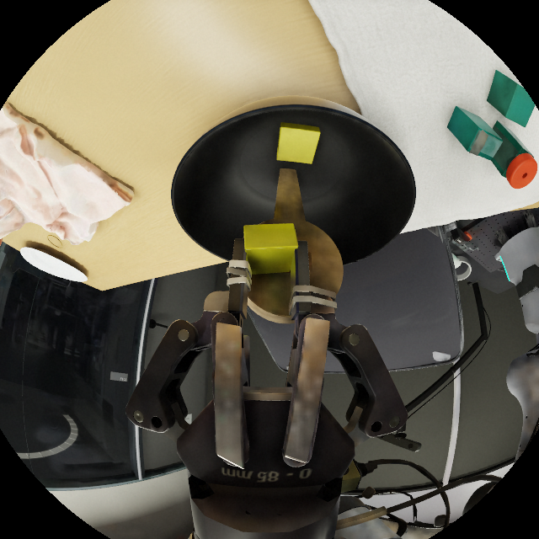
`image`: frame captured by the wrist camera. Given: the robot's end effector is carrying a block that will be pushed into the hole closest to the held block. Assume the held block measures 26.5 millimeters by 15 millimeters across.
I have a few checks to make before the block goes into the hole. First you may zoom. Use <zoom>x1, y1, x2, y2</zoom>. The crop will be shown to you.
<zoom>160, 160, 330, 330</zoom>
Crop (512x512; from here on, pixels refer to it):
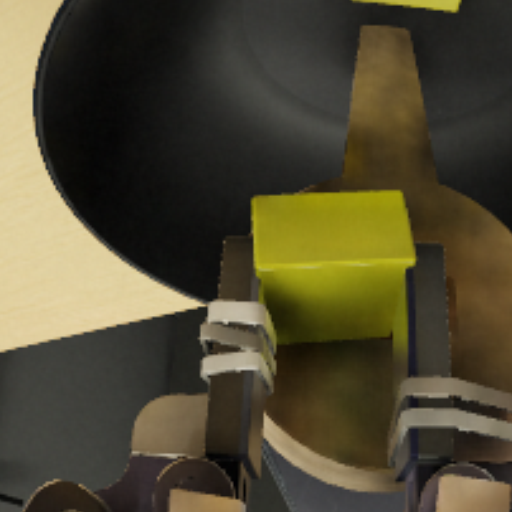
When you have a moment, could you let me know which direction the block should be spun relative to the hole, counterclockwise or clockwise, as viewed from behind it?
Clockwise
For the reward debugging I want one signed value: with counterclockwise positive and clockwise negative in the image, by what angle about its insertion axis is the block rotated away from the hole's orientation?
7°
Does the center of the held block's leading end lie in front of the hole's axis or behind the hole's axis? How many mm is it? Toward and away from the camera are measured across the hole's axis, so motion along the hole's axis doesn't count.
6.1 mm in front
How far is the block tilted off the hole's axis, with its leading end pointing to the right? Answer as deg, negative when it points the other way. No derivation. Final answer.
1
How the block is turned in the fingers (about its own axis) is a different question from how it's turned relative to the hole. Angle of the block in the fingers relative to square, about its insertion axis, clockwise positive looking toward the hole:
-7°
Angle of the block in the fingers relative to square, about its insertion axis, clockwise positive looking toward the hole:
-7°
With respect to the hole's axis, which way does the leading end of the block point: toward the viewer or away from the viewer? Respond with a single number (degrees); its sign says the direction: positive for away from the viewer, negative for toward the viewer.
-2
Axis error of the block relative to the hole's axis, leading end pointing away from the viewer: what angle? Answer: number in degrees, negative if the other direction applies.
-2
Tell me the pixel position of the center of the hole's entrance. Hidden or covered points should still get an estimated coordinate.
(394, 305)
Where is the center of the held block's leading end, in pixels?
(322, 309)
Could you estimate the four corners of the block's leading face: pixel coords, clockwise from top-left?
(255, 281), (380, 274), (390, 338), (259, 346)
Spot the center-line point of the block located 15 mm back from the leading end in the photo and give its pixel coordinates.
(327, 271)
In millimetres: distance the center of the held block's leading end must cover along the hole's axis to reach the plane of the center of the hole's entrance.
2.0 mm
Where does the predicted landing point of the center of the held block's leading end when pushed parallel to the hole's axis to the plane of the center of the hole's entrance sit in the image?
(321, 313)
